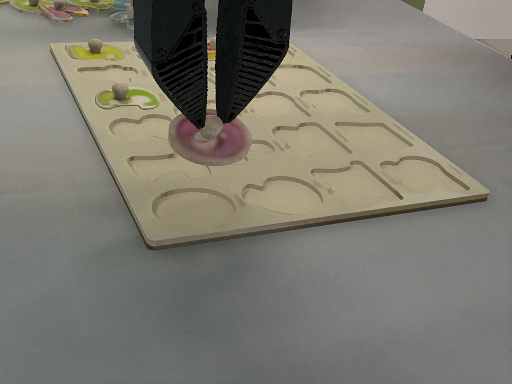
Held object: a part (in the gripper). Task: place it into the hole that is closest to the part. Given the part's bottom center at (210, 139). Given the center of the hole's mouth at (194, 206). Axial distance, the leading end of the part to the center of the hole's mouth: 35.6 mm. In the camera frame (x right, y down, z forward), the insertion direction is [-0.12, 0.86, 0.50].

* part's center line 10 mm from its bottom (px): (214, 125)
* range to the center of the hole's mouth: 35.6 cm
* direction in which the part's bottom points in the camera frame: [-0.26, 0.65, 0.71]
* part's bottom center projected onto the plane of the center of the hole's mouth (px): (204, 197)
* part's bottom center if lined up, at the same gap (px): (199, 147)
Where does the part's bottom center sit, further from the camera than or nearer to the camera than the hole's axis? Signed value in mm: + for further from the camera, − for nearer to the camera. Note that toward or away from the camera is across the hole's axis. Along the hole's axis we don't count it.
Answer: 10.5
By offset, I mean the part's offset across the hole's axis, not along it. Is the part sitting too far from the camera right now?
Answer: Yes
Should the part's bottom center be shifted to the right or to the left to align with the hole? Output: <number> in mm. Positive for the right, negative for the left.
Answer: -5.2
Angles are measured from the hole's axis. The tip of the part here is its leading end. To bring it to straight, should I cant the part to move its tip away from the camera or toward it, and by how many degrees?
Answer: Tip toward the camera, 17°
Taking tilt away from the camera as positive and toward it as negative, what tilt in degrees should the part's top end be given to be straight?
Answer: +17°
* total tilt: 19°
